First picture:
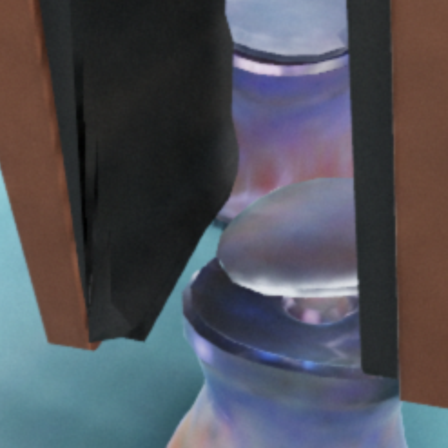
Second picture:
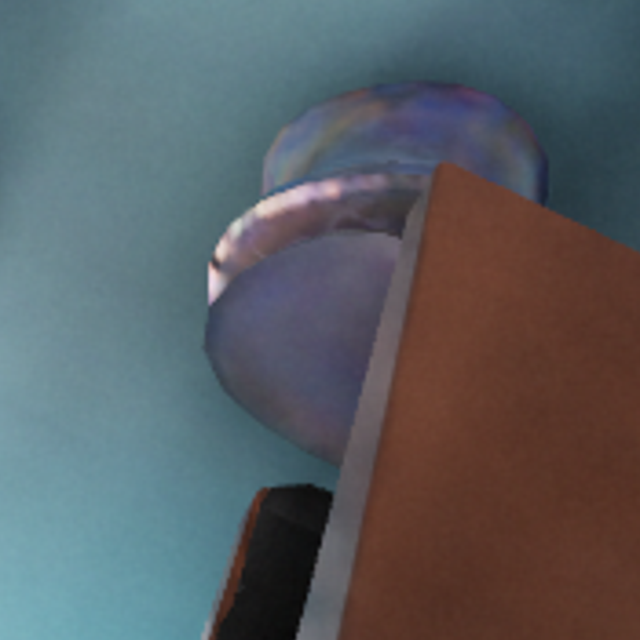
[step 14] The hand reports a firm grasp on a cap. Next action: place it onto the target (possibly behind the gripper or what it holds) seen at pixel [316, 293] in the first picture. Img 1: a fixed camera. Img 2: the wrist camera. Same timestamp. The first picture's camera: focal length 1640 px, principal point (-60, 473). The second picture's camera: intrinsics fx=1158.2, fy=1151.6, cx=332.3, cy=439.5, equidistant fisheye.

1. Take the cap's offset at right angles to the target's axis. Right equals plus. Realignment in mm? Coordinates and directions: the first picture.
-0.7 mm
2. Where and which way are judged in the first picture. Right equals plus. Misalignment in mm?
0.7 mm
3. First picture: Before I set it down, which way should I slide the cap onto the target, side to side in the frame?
Left
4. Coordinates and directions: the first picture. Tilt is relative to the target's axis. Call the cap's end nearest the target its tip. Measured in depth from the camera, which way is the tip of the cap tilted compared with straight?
Toward the camera
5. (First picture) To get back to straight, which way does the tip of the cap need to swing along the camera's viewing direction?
Away from the camera
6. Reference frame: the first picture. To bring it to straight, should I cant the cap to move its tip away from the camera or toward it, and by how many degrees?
Tip away from the camera, 5°
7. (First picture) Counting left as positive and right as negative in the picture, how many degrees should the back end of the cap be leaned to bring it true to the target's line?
-8°
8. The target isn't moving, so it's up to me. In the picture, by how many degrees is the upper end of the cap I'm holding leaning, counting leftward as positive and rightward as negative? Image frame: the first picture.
8°
